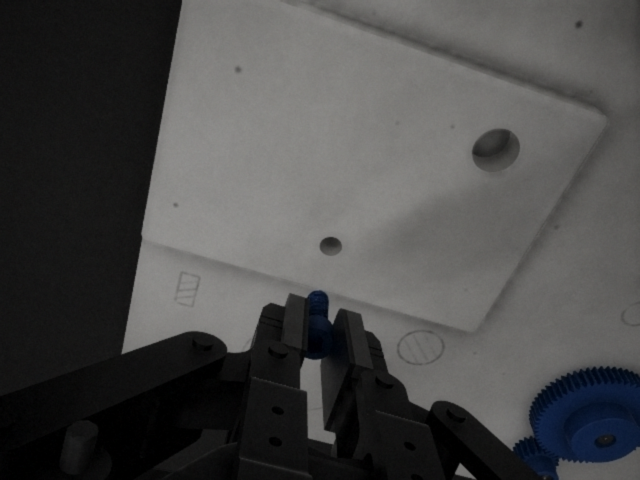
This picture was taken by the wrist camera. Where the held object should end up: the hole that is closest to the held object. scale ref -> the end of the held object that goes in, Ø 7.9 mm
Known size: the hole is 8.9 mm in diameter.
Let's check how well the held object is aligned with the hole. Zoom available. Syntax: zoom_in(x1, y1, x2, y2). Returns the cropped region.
zoom_in(260, 180, 460, 380)
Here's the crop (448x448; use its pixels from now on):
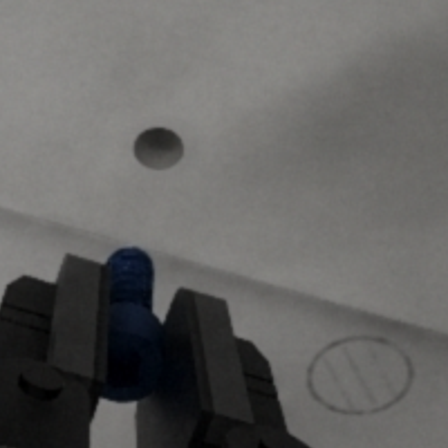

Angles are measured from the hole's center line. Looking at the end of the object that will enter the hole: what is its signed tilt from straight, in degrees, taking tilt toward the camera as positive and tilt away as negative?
-8°

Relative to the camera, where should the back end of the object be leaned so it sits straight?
Away from the camera

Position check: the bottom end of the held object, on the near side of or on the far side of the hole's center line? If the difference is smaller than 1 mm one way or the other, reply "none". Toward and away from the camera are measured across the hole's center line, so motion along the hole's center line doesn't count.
Far side

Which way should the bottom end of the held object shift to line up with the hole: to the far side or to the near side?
Near side

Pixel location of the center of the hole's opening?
(158, 149)

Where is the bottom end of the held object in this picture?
(129, 268)

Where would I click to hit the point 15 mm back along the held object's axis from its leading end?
(125, 318)

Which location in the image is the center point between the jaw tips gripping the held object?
(124, 355)

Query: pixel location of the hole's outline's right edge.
(183, 150)

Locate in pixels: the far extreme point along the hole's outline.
(157, 170)

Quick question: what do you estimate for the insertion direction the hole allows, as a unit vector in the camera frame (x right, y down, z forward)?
[0.04, -0.53, 0.85]

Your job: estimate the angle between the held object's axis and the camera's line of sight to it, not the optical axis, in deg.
30

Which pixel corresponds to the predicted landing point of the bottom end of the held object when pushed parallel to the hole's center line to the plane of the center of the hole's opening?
(136, 163)

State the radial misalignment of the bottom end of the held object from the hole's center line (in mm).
5
